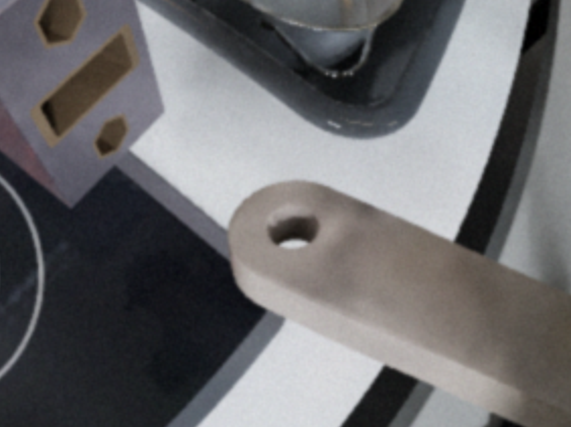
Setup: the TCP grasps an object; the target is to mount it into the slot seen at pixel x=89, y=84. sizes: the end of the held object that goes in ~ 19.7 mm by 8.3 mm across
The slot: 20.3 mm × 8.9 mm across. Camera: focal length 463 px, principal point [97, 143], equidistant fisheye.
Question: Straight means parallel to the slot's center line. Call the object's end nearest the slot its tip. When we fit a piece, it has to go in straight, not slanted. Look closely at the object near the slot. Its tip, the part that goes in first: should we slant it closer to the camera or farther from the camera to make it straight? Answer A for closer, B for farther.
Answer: A
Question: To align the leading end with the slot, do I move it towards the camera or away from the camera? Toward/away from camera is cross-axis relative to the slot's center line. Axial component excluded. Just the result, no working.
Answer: Towards
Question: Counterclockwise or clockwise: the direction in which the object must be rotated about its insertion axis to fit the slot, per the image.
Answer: counterclockwise
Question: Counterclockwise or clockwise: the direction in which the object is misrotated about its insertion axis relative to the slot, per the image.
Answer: clockwise
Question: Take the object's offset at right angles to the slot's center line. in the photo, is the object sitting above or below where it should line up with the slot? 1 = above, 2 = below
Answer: 2
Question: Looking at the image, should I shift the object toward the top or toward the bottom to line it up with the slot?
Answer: Shift it toward the top of the image.
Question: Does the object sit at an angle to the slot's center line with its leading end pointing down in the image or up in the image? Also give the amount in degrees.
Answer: 7.2° down
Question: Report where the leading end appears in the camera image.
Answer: [242, 220]
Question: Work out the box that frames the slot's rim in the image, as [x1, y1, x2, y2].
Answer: [39, 31, 132, 138]
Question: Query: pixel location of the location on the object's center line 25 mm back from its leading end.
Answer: [382, 284]
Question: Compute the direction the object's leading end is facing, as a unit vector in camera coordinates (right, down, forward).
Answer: [-0.62, -0.27, 0.74]
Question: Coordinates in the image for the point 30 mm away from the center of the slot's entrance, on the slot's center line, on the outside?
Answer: [231, 164]
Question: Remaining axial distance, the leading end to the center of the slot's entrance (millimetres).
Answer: 32.8 mm
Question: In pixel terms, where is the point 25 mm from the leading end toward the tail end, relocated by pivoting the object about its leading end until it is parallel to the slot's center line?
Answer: [373, 304]
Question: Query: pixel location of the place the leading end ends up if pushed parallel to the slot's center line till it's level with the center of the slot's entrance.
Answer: [101, 131]
